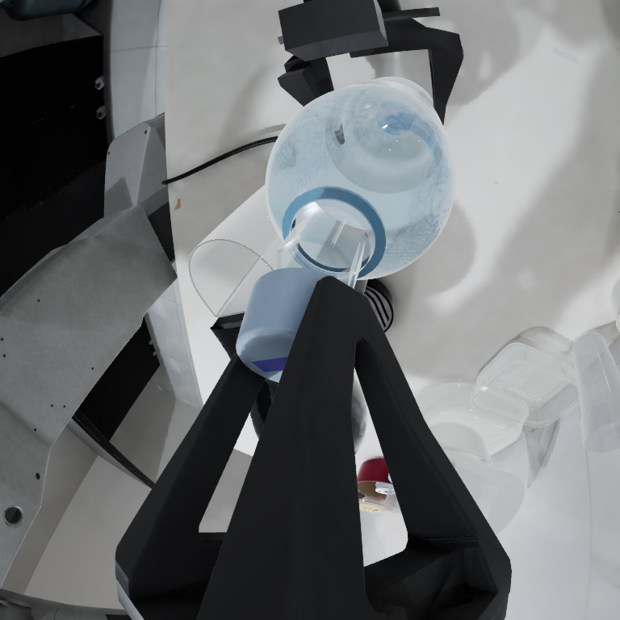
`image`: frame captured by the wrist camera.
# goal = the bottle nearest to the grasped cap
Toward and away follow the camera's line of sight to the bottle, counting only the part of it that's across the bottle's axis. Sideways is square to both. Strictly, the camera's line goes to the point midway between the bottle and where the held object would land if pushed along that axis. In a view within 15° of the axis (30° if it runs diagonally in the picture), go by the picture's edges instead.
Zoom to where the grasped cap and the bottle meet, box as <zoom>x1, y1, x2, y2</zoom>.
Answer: <zoom>210, 210, 410, 410</zoom>
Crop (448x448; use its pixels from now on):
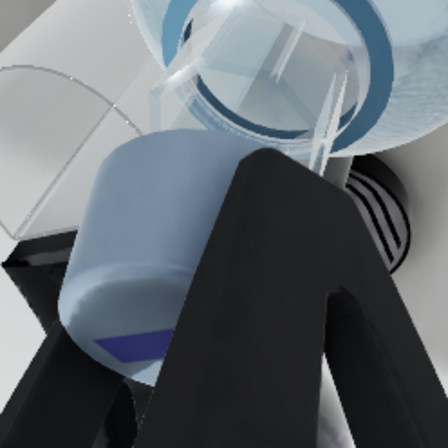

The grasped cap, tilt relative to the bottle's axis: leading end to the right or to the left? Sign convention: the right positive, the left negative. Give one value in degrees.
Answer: -11.4

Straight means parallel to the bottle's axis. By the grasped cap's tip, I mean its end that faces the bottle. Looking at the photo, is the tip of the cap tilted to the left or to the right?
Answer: To the left.

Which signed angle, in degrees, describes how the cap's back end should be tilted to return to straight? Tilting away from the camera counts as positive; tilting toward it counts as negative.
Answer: -5.8°

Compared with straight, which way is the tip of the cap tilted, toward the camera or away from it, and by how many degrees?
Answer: Toward the camera, 5.8°

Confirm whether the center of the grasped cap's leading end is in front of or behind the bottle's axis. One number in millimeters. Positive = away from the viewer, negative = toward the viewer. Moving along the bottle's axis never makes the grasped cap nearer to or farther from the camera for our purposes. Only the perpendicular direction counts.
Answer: 7
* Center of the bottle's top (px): x=233, y=141
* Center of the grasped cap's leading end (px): x=209, y=215
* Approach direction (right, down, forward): [0.30, -0.66, 0.69]
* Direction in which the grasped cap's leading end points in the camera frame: [0.15, -0.79, 0.60]
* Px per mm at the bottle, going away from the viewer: 6.6
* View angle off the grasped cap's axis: 52.9 deg
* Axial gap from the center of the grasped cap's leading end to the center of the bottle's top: 6 mm
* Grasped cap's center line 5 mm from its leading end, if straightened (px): x=195, y=243
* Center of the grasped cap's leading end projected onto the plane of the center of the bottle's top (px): x=224, y=185
